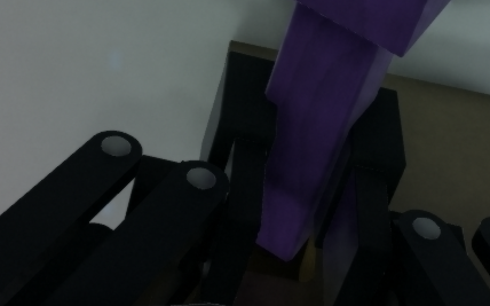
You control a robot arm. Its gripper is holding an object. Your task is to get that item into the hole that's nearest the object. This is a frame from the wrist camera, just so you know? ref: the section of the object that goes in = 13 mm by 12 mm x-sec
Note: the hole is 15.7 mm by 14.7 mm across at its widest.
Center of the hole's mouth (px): [269, 234]
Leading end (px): [273, 220]
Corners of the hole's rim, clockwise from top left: [227, 188], [318, 206], [313, 283], [214, 264]
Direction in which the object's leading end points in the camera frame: [-0.27, 0.78, 0.56]
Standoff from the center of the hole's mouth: 2.7 mm
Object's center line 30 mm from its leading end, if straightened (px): [317, 66]
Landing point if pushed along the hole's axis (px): [269, 232]
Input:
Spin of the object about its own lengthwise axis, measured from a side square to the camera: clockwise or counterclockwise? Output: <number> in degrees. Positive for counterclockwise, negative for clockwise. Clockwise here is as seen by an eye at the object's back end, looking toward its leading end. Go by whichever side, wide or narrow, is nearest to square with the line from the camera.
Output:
-14
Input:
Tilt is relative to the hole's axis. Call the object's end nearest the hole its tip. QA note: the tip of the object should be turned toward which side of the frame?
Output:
Right
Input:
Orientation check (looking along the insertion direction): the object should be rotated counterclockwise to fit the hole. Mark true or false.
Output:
True
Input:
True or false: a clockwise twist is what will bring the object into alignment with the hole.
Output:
False
